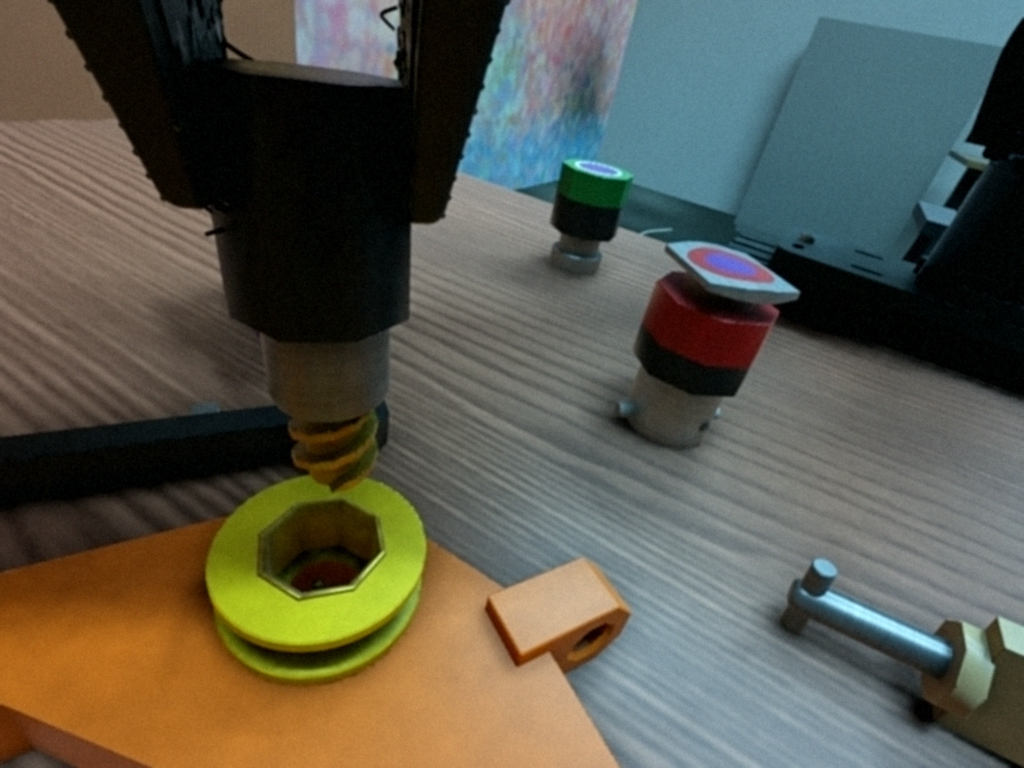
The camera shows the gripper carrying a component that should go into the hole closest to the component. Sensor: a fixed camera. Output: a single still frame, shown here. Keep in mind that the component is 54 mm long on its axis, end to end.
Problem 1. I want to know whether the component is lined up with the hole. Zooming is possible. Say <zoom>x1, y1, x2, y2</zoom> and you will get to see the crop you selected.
<zoom>90, 230, 590, 730</zoom>
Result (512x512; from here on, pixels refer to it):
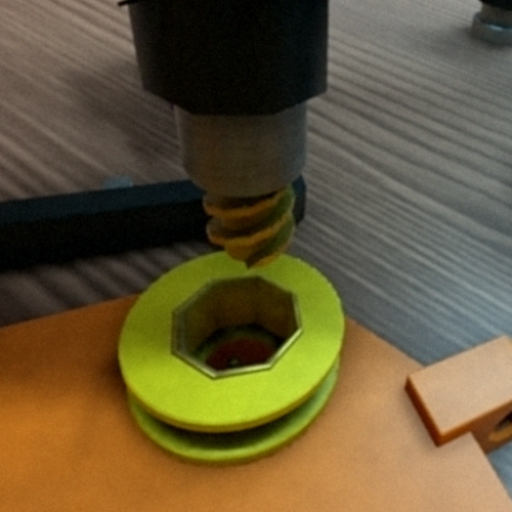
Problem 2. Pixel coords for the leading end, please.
[253, 245]
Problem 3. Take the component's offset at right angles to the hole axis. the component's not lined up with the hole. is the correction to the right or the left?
to the left
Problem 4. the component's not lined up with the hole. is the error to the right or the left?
to the right
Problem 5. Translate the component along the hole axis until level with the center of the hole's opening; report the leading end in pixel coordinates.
[253, 308]
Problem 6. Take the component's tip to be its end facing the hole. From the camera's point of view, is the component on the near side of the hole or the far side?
The far side.
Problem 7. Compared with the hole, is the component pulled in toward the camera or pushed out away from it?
Pushed out
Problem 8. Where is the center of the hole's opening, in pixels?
[238, 320]
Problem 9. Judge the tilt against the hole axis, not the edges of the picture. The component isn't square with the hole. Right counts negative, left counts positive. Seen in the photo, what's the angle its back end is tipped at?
3°
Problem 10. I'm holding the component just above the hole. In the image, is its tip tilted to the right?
Yes
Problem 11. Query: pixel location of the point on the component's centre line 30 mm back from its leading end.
[240, 60]
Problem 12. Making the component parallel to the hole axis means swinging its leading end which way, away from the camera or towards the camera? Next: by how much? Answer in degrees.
Away, 3°
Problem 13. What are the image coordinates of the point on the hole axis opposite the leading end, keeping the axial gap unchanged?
[236, 256]
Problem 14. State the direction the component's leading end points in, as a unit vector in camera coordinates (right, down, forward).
[-0.12, 0.84, 0.53]
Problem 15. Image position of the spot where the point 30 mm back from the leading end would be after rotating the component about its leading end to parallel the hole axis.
[252, 64]
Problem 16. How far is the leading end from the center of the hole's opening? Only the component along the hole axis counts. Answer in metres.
0.015 m
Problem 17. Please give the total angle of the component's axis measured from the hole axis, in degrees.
4°
